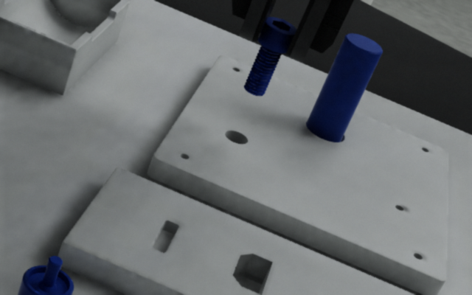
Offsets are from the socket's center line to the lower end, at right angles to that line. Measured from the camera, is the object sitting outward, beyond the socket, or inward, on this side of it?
Outward
